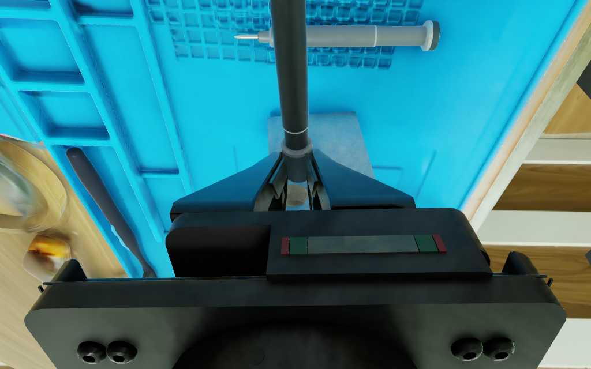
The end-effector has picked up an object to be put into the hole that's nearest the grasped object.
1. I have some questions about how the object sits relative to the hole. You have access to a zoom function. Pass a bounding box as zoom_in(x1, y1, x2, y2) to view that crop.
zoom_in(240, 60, 430, 250)
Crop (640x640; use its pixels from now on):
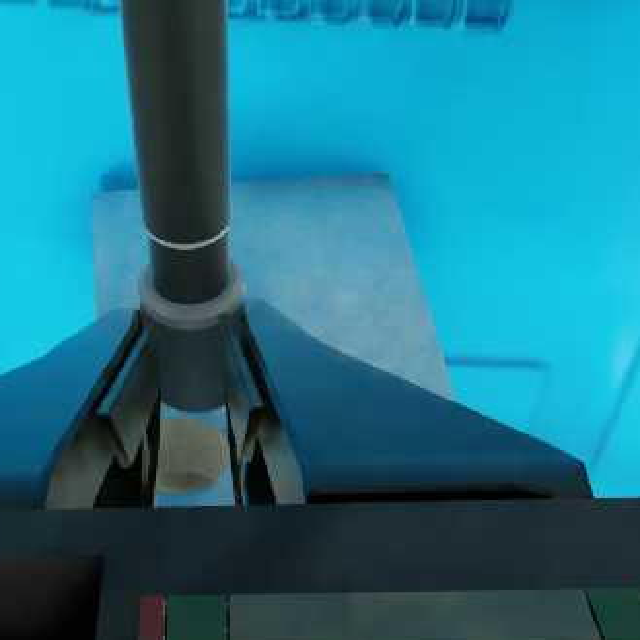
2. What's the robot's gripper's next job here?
Swing the object's back end 5 deg away from the viewer, pivoting on its leading end. Move the object 3 mm to the left and 2 mm away from the viewer. Then guide it straight in.
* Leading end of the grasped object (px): (197, 378)
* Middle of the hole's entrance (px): (180, 454)
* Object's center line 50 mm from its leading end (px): (177, 72)
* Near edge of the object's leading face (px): (199, 417)
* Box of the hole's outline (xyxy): [131, 417, 229, 493]
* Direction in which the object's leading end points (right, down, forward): [0.05, 0.60, 0.80]
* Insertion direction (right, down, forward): [0.03, 0.67, 0.75]
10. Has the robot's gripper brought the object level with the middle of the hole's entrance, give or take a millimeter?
No
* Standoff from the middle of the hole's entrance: 18 mm
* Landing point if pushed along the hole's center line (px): (200, 464)
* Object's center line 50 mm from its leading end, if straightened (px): (185, 47)
